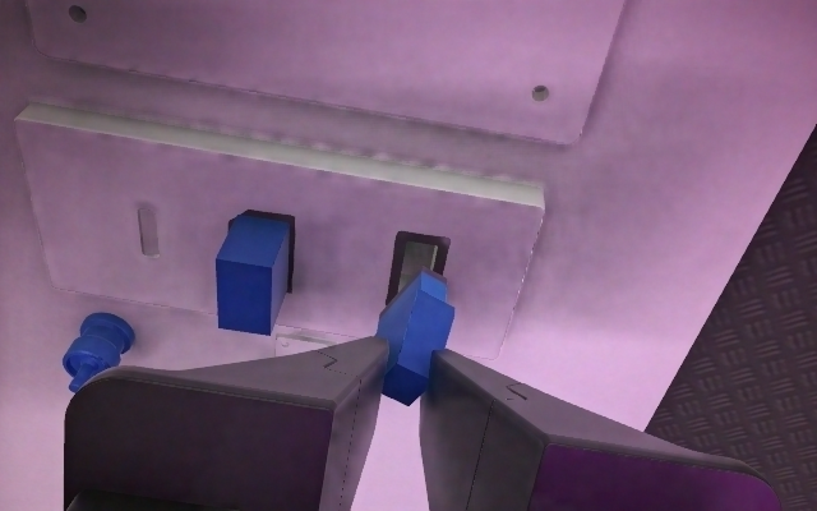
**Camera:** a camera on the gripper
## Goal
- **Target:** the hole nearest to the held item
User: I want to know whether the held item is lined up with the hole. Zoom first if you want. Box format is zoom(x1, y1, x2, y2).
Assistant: zoom(300, 200, 580, 480)
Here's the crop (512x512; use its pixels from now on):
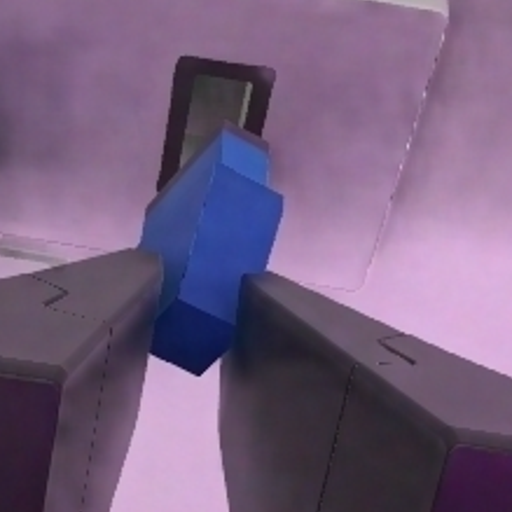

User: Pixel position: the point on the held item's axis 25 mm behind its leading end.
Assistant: (189, 332)

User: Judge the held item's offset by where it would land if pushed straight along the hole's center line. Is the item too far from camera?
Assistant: No

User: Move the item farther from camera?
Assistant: Yes

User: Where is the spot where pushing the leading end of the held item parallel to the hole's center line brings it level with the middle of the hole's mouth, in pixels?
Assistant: (212, 125)

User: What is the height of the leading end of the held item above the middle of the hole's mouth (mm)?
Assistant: 9.8 mm

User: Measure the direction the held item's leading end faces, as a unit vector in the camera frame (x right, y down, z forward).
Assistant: [0.08, -0.64, 0.77]

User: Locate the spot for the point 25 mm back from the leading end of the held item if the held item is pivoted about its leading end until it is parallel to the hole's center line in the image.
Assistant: (187, 329)

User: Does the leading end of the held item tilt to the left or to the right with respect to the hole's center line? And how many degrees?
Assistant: Left, 1°

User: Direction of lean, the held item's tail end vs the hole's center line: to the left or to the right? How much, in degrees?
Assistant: Right, 1°

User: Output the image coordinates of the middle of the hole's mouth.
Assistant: (213, 136)

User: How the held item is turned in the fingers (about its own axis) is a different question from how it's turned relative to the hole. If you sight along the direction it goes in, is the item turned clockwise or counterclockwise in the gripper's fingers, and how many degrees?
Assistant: Clockwise, 23 degrees

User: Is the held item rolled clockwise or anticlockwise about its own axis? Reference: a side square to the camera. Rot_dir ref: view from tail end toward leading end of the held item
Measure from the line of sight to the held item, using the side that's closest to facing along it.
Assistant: Clockwise

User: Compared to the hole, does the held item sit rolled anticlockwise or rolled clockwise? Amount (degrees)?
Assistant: Clockwise, 24°

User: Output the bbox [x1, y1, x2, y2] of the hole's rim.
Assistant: [174, 73, 254, 194]

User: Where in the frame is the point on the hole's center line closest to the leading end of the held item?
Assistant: (206, 186)

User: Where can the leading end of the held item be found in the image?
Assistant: (206, 176)
